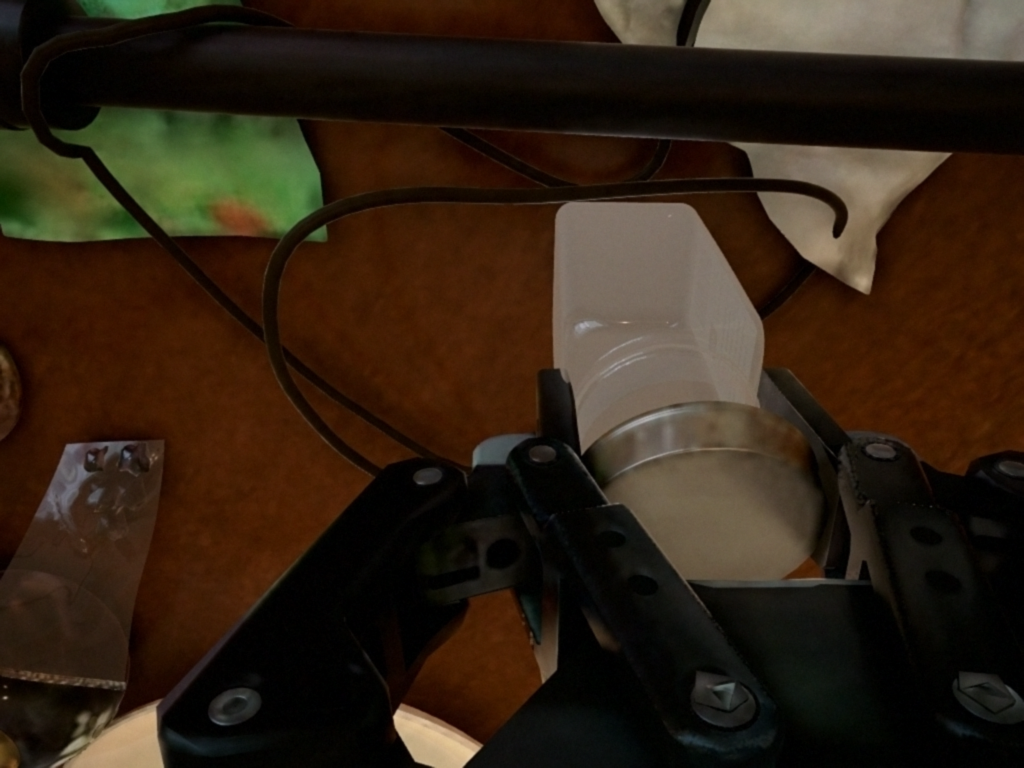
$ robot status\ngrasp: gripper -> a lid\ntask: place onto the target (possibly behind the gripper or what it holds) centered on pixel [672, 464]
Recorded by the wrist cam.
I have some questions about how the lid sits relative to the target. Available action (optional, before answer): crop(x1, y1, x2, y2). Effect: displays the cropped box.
crop(500, 310, 920, 730)
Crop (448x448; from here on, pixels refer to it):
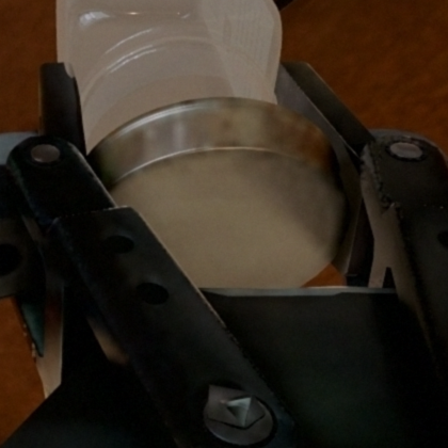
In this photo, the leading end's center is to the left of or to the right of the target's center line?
right
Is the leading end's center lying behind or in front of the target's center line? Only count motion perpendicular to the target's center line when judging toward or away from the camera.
behind
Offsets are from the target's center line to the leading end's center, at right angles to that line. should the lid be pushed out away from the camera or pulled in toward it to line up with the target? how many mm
pulled in toward the camera, 1.7 mm
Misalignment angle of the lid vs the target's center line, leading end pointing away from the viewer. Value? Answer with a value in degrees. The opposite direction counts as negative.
-11
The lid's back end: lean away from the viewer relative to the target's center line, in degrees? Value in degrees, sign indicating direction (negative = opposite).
11
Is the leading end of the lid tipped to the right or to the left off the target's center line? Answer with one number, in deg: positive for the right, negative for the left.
4
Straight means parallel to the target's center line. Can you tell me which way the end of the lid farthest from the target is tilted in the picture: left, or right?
Left
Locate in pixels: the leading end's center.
(202, 190)
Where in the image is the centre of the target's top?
(183, 164)
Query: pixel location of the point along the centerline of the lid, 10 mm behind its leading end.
(211, 237)
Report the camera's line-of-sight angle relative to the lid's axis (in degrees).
50
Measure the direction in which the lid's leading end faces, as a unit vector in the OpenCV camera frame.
[0.01, -0.66, 0.75]
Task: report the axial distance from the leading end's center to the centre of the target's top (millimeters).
6.2
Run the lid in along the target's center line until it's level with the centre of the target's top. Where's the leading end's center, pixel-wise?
(195, 169)
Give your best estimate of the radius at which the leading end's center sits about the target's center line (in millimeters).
2.4
